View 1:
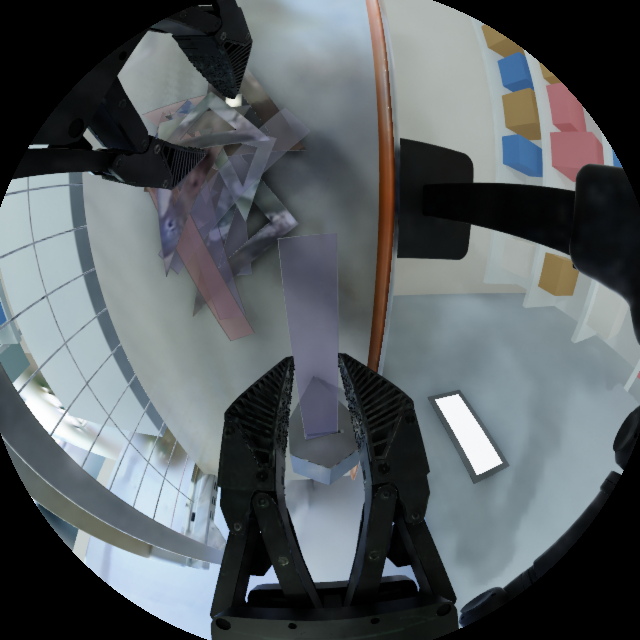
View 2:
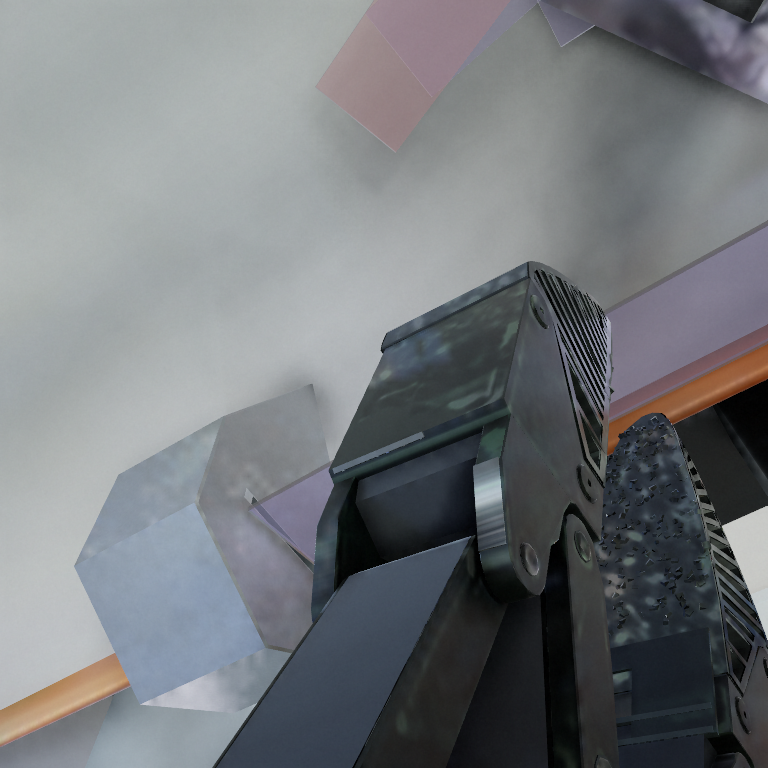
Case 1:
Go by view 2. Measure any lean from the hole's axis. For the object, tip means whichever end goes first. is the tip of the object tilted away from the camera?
yes

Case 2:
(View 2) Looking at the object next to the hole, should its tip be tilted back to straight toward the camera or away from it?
Its tip should be tilted back toward the camera.

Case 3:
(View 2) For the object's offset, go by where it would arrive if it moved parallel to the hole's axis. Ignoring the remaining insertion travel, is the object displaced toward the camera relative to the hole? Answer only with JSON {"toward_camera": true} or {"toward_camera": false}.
{"toward_camera": true}

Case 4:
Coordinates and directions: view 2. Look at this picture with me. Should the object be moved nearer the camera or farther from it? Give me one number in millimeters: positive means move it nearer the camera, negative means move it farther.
-4.3 mm

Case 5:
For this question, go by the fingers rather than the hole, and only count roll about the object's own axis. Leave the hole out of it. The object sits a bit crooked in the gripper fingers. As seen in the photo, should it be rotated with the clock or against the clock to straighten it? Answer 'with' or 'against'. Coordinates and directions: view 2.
with

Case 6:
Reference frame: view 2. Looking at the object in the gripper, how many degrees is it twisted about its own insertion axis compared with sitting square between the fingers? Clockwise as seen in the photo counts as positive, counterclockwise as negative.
-14°

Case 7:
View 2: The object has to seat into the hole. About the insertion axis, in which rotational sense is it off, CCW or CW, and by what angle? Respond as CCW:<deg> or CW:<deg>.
CCW:9
